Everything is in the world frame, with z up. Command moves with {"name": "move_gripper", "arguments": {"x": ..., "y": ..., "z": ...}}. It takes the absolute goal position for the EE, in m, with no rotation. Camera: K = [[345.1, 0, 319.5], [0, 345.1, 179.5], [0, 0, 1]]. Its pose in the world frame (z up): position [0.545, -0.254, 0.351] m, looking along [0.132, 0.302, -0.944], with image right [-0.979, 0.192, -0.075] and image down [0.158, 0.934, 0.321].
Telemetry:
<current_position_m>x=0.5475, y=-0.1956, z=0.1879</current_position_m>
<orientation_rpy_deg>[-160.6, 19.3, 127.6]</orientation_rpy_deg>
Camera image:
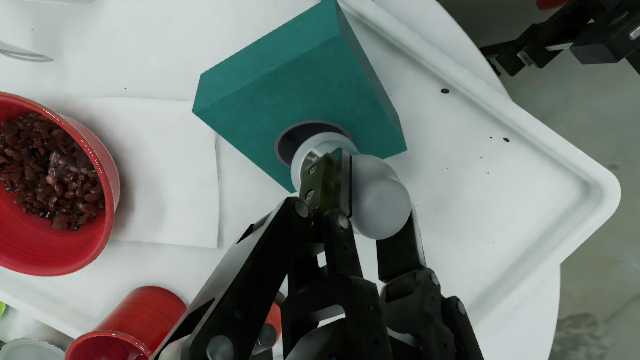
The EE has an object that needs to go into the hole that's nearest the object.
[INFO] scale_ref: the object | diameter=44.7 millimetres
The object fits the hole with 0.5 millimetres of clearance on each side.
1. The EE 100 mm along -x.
{"name": "move_gripper", "arguments": {"x": 0.4475, "y": -0.1956, "z": 0.1879}}
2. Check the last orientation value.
[-160.6, 19.3, 127.6]
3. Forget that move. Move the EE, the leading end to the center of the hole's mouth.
{"name": "move_gripper", "arguments": {"x": 0.5539, "y": -0.2059, "z": 0.1749}}
